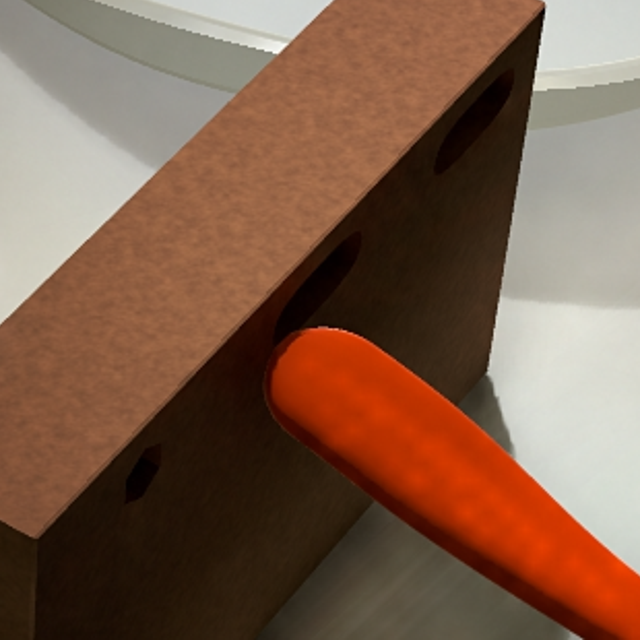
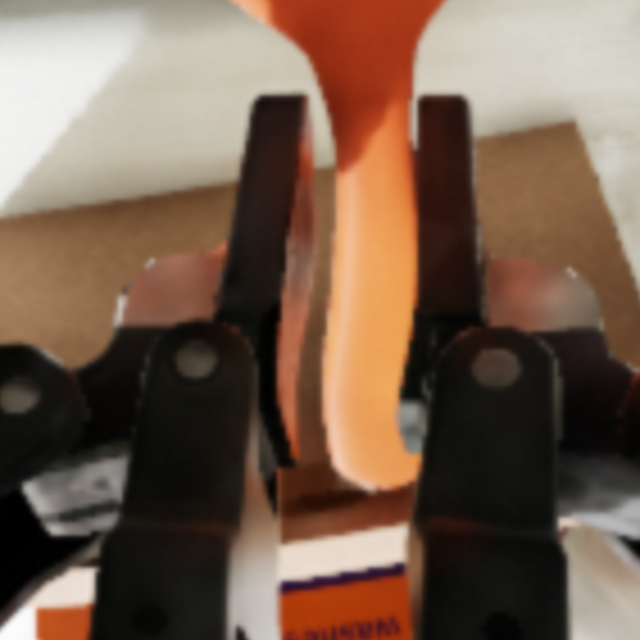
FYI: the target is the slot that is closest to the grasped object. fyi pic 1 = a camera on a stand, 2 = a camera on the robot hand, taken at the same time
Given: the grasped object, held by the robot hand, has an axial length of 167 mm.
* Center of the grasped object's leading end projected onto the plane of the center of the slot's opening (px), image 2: (392, 478)
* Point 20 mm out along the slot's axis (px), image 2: (299, 455)
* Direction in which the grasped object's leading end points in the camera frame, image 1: [-0.81, -0.56, 0.19]
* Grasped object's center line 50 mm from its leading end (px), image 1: (533, 531)
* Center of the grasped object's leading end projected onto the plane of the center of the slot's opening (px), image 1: (262, 343)
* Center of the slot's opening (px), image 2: (311, 488)
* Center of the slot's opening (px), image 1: (318, 287)
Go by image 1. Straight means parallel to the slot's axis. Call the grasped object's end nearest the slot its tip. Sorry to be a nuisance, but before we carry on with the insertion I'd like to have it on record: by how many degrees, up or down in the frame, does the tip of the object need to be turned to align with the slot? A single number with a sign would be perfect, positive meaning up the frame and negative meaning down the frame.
-7.8°
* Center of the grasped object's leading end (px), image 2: (391, 473)
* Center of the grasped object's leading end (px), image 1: (276, 350)
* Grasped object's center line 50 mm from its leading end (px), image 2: (378, 328)
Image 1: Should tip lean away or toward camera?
away
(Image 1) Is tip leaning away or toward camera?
toward
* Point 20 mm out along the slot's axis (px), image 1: (423, 341)
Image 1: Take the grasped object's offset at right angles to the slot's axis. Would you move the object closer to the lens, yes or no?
No
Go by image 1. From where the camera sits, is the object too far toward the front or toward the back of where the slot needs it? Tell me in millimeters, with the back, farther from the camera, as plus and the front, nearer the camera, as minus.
-11.3 mm
